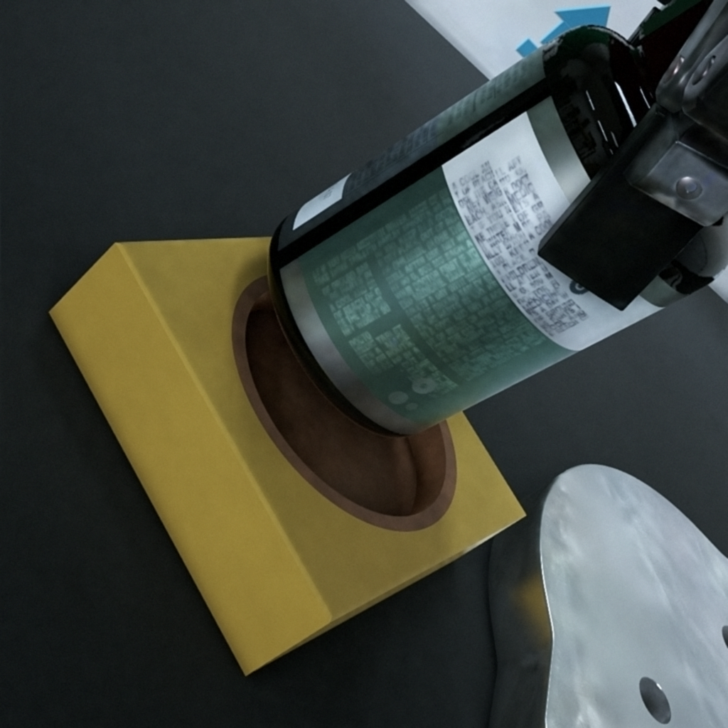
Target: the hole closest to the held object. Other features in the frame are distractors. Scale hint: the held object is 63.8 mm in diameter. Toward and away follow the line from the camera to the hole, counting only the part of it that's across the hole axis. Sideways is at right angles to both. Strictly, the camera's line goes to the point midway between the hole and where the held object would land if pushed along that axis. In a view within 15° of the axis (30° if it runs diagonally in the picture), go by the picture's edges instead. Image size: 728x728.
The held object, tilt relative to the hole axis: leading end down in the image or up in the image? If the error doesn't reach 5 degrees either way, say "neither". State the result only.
up
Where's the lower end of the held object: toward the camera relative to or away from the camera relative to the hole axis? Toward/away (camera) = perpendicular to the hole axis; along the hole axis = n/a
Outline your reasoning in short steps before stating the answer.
Leading end at (344, 329), hole at (351, 396)
Gap along the axis ≈ 4.7 mm
Pushed straight in, it lands at (332, 340)
Its miss has a component of 20.3 px away from the camera
Scale that way ≈ 2.07 px/mm
Offset = 20.3 / 2.07 = 9.8 mm
Answer: away
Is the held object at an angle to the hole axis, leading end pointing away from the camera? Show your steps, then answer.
If it were straight, the held object would be seen about 60° from end-on
It's seen about 62° from end-on
Its tail end leans 62 - 60 = 2° away from the camera, so its leading end points toward the camera
Answer: no
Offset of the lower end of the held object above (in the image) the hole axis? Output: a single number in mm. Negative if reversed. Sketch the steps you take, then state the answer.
Leading end at (344, 329), hole at (351, 396)
Gap along the axis ≈ 4.7 mm
Pushed straight in, it lands at (332, 340)
Its miss has a component of 55.7 px up in the image
Scale that way ≈ 3.95 px/mm
Offset = 55.7 / 3.95 = 14.1 mm
Answer: 14.1
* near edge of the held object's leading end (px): (295, 366)
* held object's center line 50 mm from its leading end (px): (507, 234)
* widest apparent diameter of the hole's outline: 269 px
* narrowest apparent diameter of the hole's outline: 144 px
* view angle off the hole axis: 58 degrees
